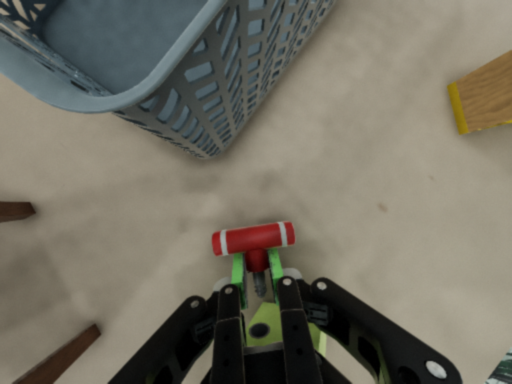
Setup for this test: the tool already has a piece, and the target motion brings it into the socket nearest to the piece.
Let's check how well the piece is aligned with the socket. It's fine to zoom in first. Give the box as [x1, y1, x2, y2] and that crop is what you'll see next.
[200, 220, 340, 360]
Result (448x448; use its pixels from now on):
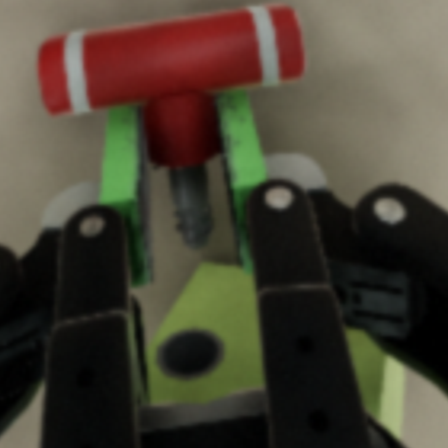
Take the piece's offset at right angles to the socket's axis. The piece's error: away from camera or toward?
Away from the camera.
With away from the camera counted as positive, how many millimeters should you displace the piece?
-6.1 mm
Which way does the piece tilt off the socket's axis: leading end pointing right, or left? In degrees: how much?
right, 1 degree
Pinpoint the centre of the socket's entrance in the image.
(190, 352)
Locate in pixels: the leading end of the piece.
(197, 244)
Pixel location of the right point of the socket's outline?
(218, 348)
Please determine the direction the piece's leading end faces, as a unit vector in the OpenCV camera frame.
[0.13, 0.99, -0.02]
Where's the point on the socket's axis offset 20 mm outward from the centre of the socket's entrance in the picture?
(180, 268)
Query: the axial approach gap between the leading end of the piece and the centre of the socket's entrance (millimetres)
21.7 mm
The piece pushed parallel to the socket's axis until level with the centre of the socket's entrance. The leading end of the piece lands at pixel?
(207, 331)
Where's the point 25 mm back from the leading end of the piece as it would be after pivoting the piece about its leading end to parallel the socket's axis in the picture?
(185, 144)
